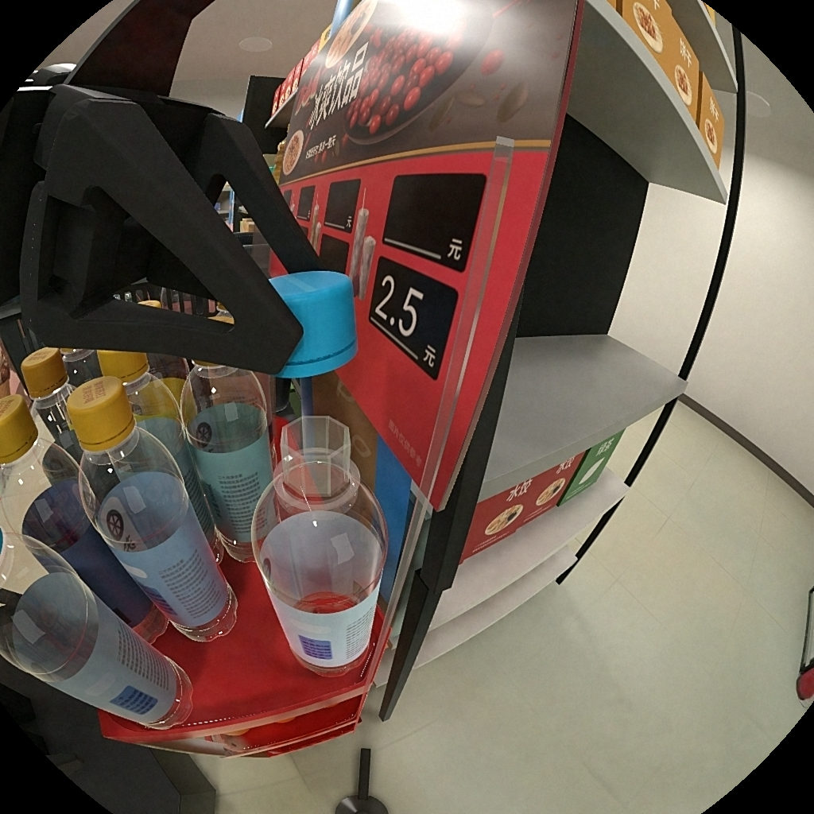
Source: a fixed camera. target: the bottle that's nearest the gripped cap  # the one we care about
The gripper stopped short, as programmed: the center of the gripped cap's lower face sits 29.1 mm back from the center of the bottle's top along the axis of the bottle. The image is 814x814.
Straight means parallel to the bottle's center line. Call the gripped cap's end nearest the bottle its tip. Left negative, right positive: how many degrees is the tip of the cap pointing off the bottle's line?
9°
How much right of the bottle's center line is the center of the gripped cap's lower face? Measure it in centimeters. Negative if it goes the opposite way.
-0.3
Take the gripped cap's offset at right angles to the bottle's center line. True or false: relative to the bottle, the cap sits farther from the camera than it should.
True
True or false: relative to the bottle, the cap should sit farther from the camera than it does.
False
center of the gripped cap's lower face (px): [306, 351]
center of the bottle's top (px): [315, 435]
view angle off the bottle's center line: 52°
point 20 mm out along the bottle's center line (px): [315, 381]
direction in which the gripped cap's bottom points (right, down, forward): [0.00, 0.82, 0.57]
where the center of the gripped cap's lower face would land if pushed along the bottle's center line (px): [307, 433]
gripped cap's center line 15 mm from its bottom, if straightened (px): [308, 301]
